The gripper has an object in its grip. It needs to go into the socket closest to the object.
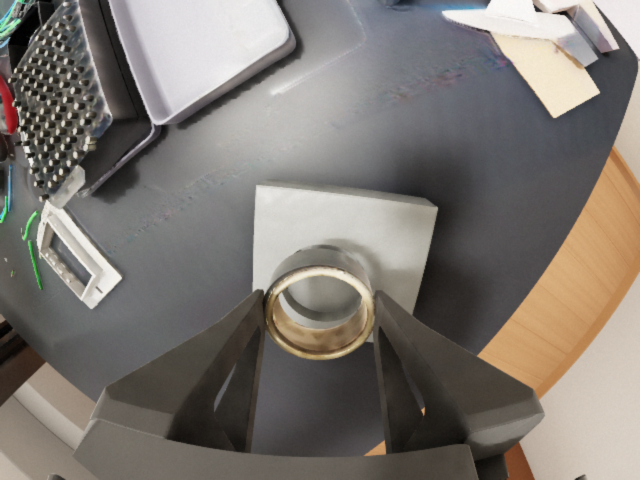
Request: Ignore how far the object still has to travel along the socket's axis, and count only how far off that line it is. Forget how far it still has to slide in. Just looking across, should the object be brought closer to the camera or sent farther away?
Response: farther away
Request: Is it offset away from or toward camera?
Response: Toward
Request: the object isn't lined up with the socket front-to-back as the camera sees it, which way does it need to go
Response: back, away from the camera
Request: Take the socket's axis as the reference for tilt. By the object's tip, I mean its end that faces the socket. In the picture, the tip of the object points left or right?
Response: left
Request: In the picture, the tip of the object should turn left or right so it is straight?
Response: right
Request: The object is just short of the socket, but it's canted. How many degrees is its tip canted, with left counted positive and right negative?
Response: +5°
